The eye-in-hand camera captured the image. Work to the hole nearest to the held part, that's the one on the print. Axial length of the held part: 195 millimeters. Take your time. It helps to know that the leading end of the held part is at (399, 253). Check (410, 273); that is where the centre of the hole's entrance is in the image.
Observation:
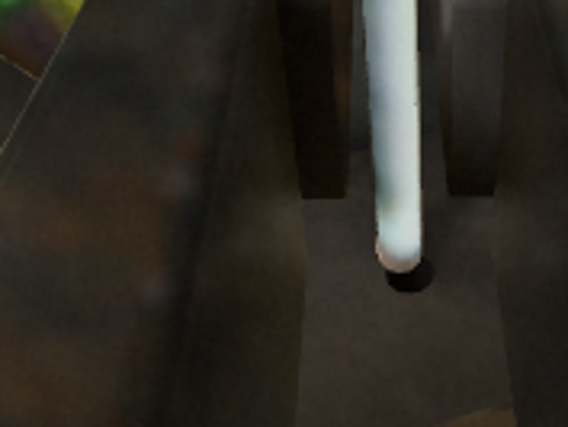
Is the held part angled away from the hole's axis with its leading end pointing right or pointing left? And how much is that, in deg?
left, 3.6°
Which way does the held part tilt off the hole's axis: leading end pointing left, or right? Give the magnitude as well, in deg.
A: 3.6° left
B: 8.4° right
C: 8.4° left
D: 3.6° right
A
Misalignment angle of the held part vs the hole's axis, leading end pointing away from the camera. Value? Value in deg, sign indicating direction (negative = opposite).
+13.4
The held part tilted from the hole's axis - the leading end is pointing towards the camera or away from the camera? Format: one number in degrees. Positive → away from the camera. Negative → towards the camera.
+13.4
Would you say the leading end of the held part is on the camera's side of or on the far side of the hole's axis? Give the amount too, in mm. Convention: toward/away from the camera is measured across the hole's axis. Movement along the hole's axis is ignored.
far side, 2.9 mm
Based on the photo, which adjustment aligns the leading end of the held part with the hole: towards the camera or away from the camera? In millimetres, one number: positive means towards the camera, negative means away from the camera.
+2.9
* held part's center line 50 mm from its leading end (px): (390, 46)
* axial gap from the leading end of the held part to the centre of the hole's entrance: 1.7 mm
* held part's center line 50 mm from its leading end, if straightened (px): (362, 3)
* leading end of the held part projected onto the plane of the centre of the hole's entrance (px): (400, 261)
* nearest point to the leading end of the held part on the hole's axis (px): (409, 265)
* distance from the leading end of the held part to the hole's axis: 3.2 mm
